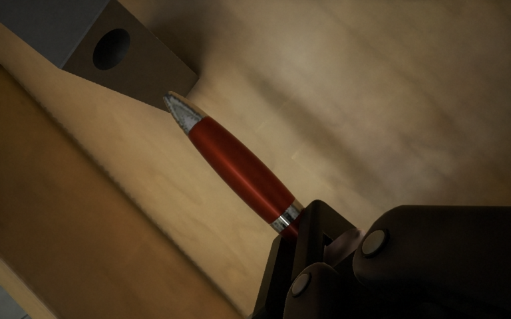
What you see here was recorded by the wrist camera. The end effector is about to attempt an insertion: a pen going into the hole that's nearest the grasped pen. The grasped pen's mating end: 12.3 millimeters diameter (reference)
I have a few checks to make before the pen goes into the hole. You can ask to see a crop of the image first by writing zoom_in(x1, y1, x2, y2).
zoom_in(10, 0, 300, 290)
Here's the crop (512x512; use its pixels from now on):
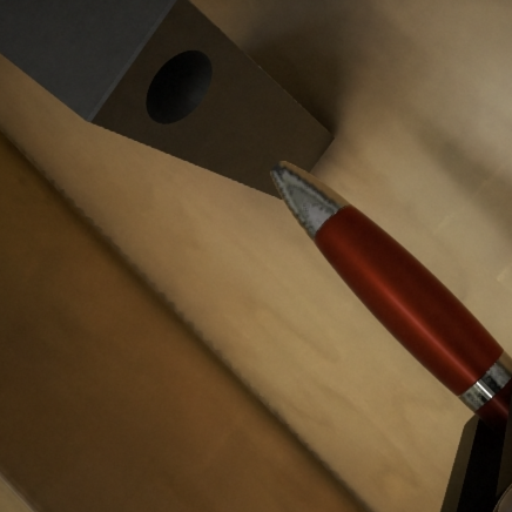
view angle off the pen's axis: 68 deg

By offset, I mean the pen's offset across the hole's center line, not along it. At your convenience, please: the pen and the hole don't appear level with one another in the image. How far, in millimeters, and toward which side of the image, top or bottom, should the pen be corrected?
Toward the top, 0.6 mm

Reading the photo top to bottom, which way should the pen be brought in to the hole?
Toward the top
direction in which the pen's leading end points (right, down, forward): [-0.70, -0.71, 0.08]

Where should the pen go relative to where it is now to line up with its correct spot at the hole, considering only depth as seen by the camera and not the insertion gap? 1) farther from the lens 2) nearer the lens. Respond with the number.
2

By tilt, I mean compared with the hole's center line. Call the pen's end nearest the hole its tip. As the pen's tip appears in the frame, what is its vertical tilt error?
Tip tilted up

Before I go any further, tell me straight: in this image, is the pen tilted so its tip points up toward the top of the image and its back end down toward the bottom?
Yes
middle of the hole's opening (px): [180, 88]
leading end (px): [277, 167]
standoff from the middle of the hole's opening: 21.5 mm
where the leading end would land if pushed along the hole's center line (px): [189, 99]
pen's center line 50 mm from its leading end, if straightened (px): [493, 333]
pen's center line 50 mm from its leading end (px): [467, 362]
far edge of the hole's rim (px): [199, 103]
